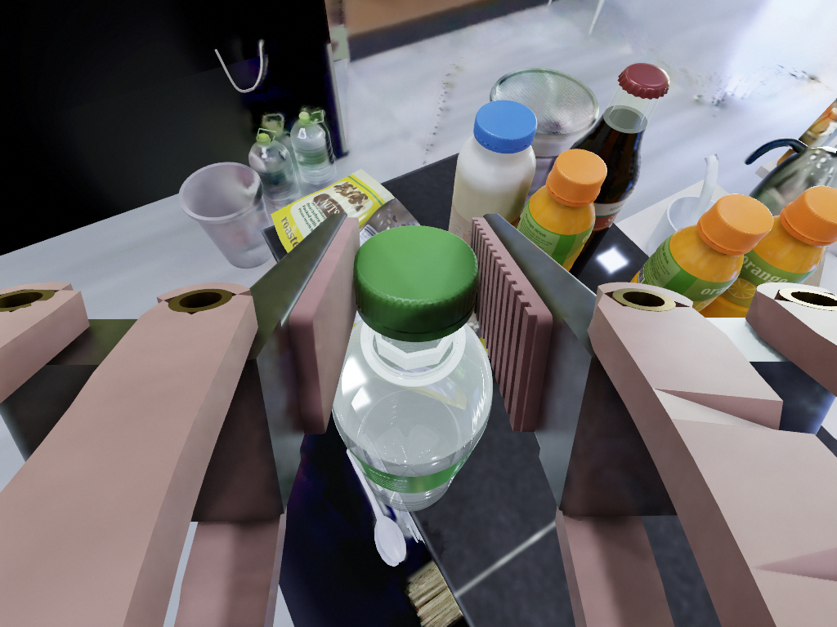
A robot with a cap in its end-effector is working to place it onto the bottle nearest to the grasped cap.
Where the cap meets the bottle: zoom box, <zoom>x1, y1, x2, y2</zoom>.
<zoom>290, 230, 510, 450</zoom>
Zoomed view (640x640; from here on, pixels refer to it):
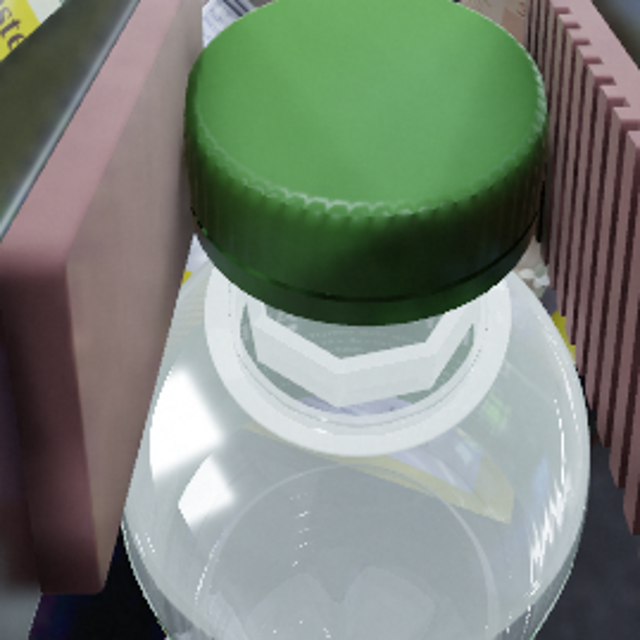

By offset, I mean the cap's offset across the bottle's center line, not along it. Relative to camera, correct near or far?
Far

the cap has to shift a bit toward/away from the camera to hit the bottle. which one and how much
away, 1.9 mm

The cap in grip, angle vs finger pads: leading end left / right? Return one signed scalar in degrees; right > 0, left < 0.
0

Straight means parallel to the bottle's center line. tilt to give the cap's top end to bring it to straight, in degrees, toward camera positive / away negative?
+15°

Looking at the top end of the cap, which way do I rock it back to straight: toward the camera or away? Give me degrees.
Toward the camera, 15°

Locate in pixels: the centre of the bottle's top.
[359, 259]

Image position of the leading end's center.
[364, 193]

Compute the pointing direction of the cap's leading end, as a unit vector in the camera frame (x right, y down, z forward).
[-0.02, 0.70, 0.72]

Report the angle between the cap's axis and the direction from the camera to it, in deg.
46°

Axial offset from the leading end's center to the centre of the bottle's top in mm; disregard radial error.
14.9 mm

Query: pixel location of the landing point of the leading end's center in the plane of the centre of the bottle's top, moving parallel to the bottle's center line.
[361, 276]

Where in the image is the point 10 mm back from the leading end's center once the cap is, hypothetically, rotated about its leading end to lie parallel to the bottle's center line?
[366, 125]
